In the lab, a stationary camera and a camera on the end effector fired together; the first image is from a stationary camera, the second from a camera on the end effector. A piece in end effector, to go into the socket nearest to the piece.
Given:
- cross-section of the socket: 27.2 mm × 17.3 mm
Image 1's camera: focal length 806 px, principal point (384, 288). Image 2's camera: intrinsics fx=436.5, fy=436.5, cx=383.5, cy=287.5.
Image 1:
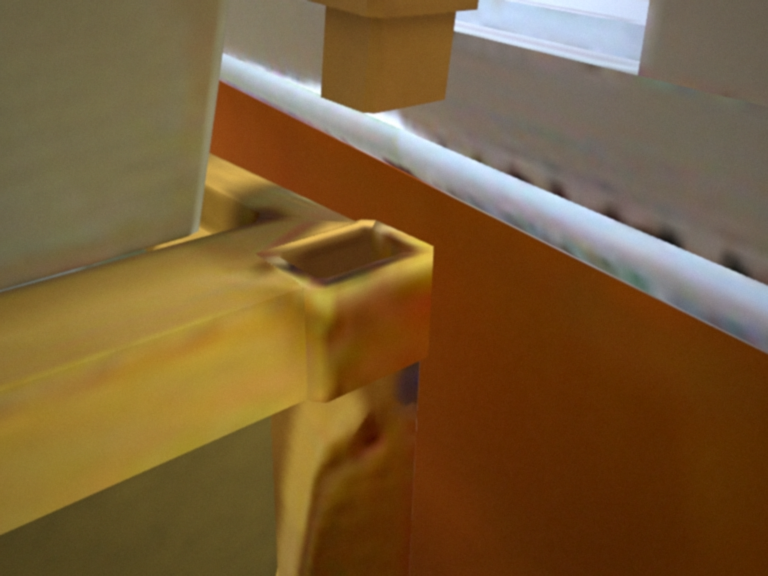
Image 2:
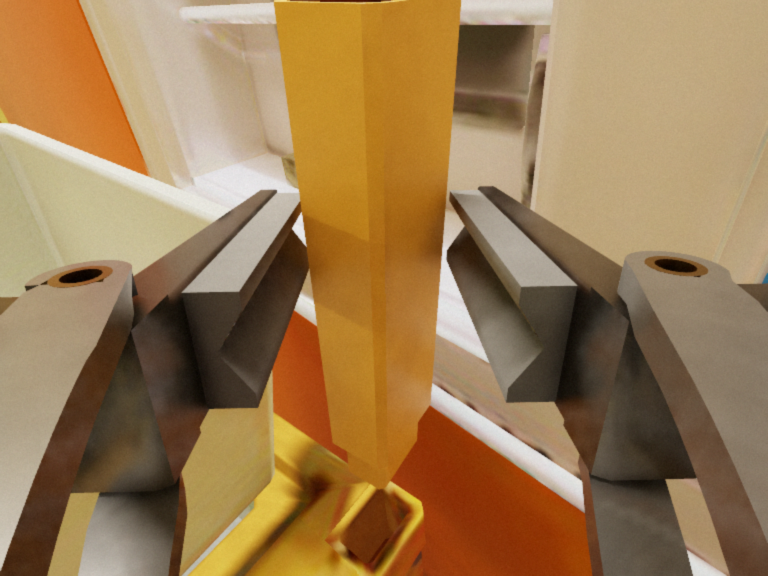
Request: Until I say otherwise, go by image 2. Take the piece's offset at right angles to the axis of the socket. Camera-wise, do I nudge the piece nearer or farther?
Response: nearer

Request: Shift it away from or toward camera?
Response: Toward

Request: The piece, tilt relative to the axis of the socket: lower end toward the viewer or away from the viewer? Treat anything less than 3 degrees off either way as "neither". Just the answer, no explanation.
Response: neither

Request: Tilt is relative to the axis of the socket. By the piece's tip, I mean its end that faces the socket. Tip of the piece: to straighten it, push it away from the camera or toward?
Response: Toward

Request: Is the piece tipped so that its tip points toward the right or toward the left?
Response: Its tip points toward the left.

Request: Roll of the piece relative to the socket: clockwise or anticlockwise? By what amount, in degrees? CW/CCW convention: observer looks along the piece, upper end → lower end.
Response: 6 degrees anticlockwise

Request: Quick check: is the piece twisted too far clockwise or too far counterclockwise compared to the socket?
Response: counterclockwise

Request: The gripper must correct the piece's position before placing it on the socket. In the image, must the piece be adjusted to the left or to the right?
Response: To the left

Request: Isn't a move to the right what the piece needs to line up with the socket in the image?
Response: No
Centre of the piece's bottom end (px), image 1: (384, 97)
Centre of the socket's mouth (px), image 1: (345, 251)
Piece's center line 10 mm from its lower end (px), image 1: (388, 50)
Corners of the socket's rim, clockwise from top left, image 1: (274, 254), (366, 226), (414, 249), (319, 280)
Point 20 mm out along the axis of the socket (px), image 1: (345, 168)
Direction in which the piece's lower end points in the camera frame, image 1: [-0.09, 0.88, 0.47]
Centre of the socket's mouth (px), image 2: (374, 523)
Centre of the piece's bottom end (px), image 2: (383, 452)
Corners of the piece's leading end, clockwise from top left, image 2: (384, 418), (419, 436), (382, 491), (345, 469)
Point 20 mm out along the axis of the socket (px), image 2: (369, 496)
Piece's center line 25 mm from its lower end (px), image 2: (382, 408)
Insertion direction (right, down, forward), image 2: [0.09, 0.82, 0.57]
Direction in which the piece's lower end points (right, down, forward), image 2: [0.01, 0.81, 0.59]
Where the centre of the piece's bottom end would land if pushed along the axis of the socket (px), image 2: (390, 501)
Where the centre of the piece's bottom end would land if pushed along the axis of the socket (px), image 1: (381, 240)
